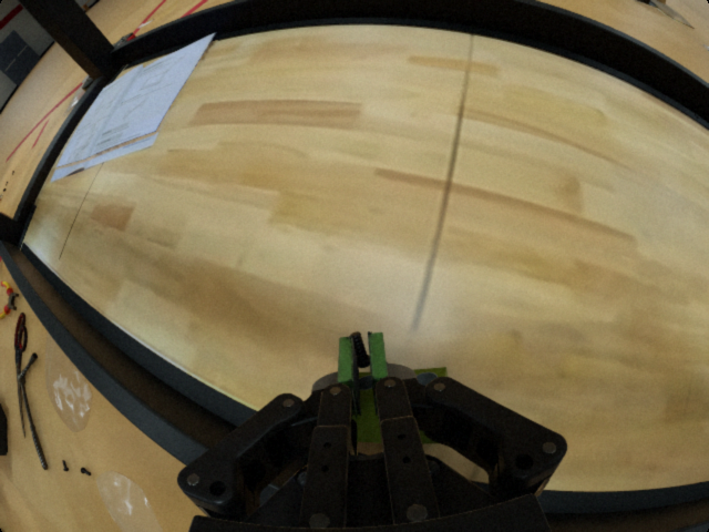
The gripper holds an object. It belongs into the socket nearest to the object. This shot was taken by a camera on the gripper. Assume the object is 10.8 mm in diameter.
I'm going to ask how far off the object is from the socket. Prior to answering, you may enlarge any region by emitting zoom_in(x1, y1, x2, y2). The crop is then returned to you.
zoom_in(300, 300, 420, 420)
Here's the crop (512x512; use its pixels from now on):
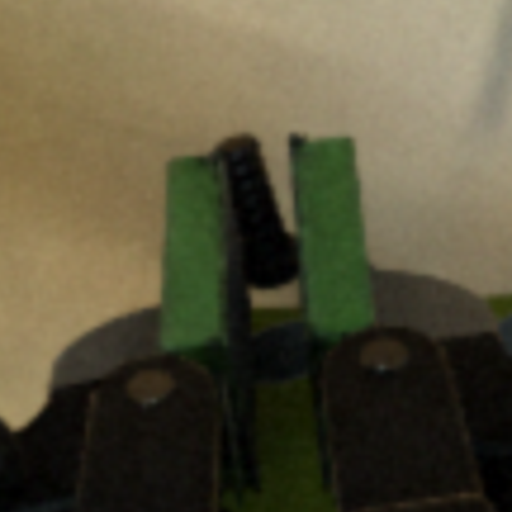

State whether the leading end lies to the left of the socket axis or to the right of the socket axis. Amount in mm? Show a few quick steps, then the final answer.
Leading end at [277, 278], socket at [283, 351]
Gap along the axis ≈ 10.9 mm
Pushed straight in, it lands at [298, 344]
Its miss has a component of 16.3 px to the right
Scale that way ≈ 7.7 px/mm
Offset = 16.3 / 7.7 = 2.1 mm
=> right, 2.1 mm

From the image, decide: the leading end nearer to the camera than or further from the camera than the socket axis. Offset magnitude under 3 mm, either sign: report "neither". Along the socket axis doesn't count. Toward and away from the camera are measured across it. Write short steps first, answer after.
Leading end at [277, 278], socket at [283, 351]
Gap along the axis ≈ 10.9 mm
Pushed straight in, it lands at [298, 344]
Its miss has a component of 2.3 px further from the camera
Scale that way ≈ 4.29 px/mm
Offset = 2.3 / 4.29 = 0.5 mm
=> neither

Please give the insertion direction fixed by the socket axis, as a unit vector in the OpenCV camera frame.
[0.27, 0.94, 0.23]

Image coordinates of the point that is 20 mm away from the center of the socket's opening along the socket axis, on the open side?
[242, 226]

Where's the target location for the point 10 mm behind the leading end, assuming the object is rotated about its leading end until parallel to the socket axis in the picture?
[256, 213]
